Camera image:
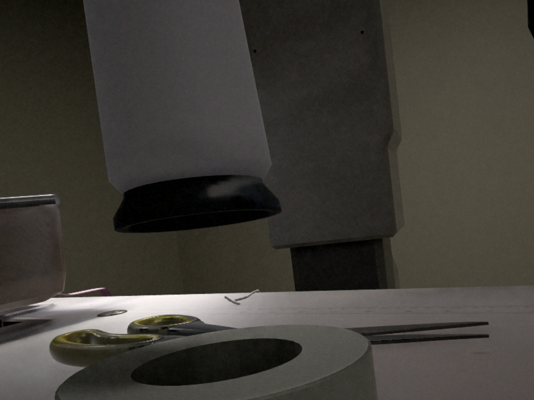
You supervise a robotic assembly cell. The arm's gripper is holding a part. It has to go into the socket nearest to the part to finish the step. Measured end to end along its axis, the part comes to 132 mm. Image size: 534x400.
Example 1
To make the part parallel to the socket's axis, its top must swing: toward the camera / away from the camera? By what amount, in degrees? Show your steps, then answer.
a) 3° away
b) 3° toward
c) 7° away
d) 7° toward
If it were straight, the part would be seen about 89° from end-on
It's seen about 96° from end-on
Its top leans 96 - 89 = 7° away from the camera, so its bottom points toward the camera
Answer: d

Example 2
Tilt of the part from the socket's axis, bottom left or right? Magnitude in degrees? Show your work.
Bottom at (200, 221)
50 mm back along its center line: (176, 36)
If it were straight, that would be at (174, 29)
The difference has a component of 1.4 px right
At about 3.87 px/mm, that's 1.4 / 3.87 = 0.4 mm
Its top leans asin(0.4 / 50) = 0° that way
Answer: 0°
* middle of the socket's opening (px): (218, 359)
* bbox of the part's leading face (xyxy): [114, 208, 281, 233]

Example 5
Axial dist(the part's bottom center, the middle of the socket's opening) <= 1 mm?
no
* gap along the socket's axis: 37.2 mm
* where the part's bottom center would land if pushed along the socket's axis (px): (218, 358)
